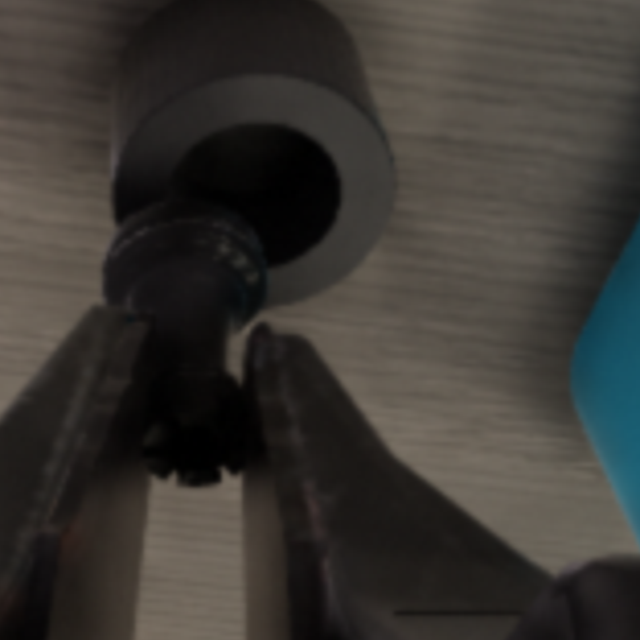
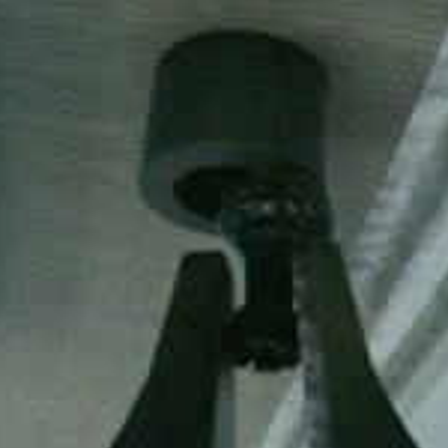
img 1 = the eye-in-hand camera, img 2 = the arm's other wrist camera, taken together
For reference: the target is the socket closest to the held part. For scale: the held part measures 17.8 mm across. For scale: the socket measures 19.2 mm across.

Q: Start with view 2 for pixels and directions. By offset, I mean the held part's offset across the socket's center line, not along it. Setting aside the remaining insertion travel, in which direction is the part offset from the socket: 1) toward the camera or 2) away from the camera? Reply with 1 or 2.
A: 1
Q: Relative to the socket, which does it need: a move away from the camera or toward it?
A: away
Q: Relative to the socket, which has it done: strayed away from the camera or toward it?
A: toward
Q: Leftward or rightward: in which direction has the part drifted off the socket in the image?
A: Rightward
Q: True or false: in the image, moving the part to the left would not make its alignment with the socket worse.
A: True
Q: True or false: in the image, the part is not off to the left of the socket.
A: True
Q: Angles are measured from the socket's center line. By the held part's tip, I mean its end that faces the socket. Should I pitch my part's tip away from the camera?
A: No.
